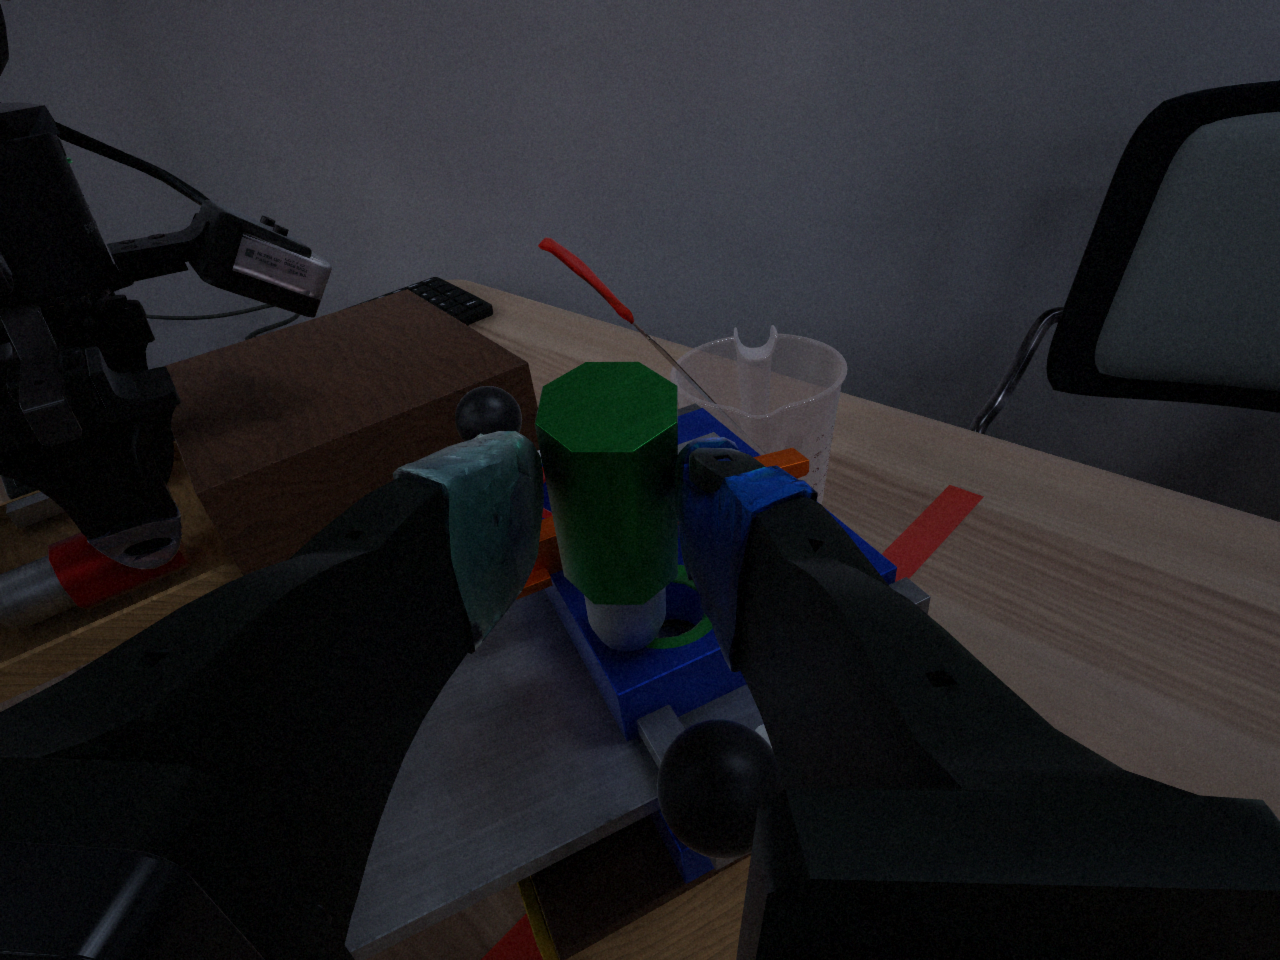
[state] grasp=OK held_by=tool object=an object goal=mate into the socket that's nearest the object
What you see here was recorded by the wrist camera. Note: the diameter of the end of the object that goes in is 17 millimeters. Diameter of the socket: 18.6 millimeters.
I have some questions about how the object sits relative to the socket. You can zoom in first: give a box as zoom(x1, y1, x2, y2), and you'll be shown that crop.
zoom(360, 370, 750, 760)
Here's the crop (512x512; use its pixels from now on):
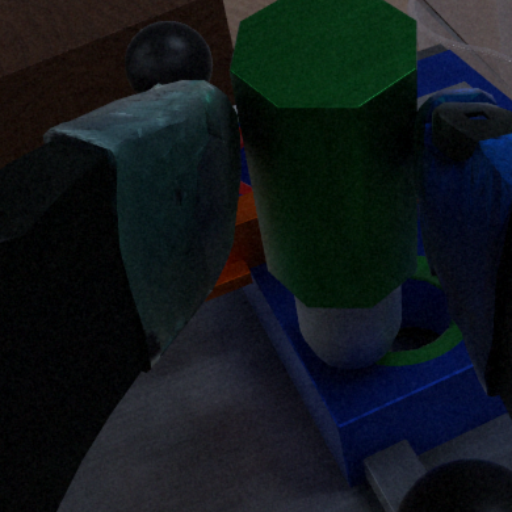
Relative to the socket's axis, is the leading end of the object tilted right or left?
left
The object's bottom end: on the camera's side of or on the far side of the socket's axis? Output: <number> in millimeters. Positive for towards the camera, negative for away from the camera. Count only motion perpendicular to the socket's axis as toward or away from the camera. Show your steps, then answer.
Leading end at [351, 332], socket at [400, 306]
Gap along the axis ≈ 2.0 mm
Pushed straight in, it lands at [353, 340]
Its miss has a component of 26.9 px towards the camera
Scale that way ≈ 4.21 px/mm
Offset = 26.9 / 4.21 = 6.4 mm
Final answer: 6.4
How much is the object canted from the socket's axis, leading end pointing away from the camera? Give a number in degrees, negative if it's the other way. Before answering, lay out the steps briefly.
If it were straight, the object would be seen about 44° from end-on
It's seen about 33° from end-on
Its top leans 44 - 33 = 11° towards the camera, so its leading end points away from the camera
Final answer: 11
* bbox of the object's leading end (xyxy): [307, 295, 396, 372]
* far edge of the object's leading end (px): [347, 295]
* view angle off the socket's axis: 45°
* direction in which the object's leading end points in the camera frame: [0.04, 0.69, 0.72]
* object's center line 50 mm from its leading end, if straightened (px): [309, 80]
